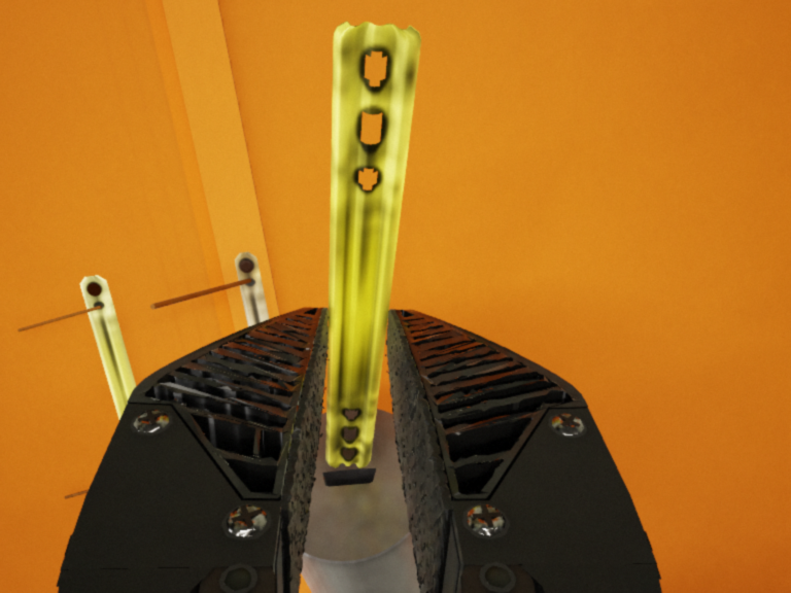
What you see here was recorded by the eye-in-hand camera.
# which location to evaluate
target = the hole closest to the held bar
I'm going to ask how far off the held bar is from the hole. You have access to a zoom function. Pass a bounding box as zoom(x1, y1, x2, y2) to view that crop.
zoom(250, 380, 410, 540)
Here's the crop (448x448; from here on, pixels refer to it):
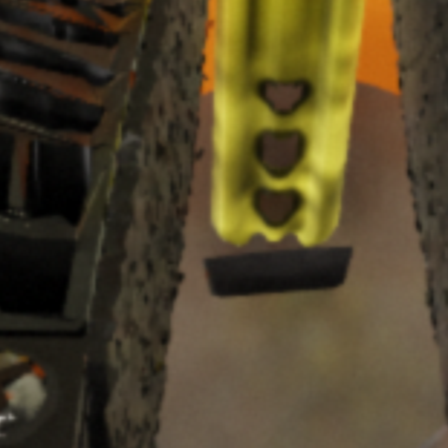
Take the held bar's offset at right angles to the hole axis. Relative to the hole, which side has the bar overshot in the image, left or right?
Right
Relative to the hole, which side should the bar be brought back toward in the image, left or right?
Left
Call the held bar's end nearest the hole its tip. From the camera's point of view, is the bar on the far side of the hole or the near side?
The far side
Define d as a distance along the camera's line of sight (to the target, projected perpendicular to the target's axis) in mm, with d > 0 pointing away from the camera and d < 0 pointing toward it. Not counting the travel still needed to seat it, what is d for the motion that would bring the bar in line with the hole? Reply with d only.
-2.0
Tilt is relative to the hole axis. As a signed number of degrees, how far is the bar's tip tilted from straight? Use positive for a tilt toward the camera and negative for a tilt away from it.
-3.7°
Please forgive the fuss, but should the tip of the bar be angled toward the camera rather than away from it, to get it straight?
Yes
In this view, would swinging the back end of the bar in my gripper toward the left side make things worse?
No
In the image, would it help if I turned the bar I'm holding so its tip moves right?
Yes
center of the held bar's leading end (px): (274, 238)
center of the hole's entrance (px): (277, 271)
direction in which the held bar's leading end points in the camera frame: [-0.09, 0.67, 0.73]
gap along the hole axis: 3.5 mm
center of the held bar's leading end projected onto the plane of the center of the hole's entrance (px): (279, 253)
